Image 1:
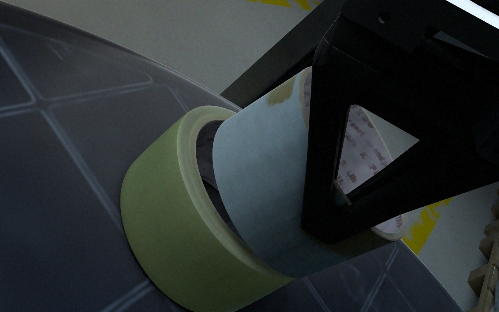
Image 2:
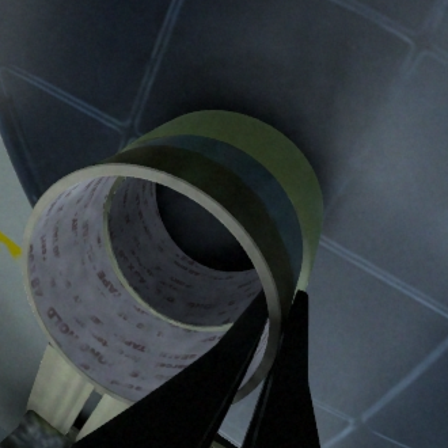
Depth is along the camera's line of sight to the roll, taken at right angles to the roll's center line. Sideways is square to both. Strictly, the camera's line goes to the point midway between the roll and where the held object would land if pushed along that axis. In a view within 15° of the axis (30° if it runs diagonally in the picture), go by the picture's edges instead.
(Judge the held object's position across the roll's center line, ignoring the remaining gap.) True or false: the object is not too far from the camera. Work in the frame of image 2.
True

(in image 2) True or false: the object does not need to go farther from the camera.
False

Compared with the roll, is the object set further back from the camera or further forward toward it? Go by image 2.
Further forward

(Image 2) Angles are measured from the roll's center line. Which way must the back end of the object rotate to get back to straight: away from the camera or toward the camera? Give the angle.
Away from the camera, 6°

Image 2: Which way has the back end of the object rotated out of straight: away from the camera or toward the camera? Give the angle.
Toward the camera, 6°
